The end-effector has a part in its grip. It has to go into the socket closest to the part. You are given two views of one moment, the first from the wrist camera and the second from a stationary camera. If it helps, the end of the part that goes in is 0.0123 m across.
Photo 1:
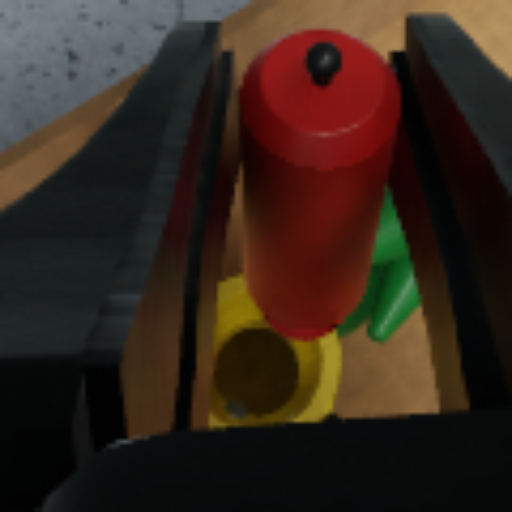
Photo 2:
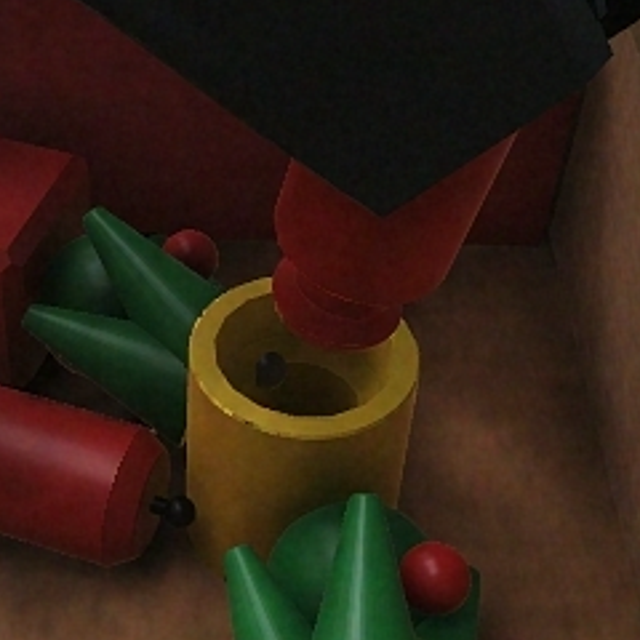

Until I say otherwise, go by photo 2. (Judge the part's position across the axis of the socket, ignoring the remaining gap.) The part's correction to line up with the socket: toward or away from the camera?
Away
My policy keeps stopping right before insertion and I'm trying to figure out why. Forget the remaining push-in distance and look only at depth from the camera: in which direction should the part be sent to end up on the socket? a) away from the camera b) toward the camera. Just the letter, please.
a
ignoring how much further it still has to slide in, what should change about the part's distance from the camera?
make it farther
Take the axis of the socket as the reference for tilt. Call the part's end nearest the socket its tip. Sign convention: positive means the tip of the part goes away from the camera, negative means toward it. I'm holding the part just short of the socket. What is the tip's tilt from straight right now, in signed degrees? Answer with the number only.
5
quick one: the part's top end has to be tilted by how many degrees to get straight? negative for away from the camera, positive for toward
-5°
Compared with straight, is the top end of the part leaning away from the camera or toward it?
Toward
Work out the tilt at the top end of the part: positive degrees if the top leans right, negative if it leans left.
+11°
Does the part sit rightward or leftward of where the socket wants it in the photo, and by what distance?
Rightward, 2.2 mm
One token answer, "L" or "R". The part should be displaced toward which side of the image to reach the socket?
L
